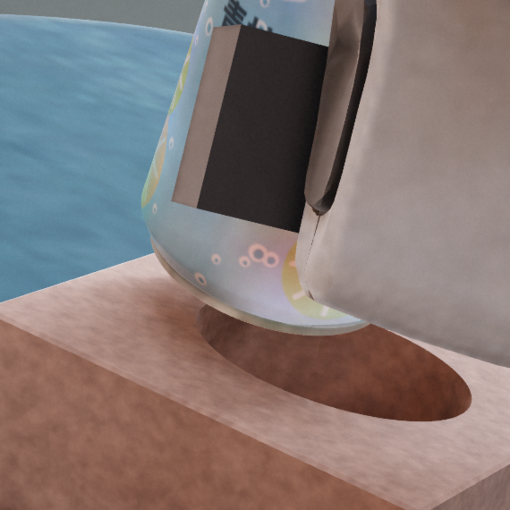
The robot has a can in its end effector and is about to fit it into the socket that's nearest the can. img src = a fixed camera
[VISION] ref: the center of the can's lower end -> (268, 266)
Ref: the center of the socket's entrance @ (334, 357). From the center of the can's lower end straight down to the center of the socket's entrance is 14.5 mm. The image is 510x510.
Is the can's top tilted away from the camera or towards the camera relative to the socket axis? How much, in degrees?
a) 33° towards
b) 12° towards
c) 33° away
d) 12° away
b
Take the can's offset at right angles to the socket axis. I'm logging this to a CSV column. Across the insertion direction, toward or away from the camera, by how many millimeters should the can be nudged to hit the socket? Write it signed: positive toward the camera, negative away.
-3
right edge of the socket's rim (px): (473, 402)
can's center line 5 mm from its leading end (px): (276, 245)
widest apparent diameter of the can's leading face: 249 px
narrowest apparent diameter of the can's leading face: 121 px
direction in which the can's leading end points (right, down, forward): [-0.32, 0.82, 0.47]
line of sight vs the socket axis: 72°
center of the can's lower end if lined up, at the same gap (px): (356, 290)
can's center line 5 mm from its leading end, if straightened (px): (275, 243)
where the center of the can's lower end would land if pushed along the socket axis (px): (246, 333)
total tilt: 12°
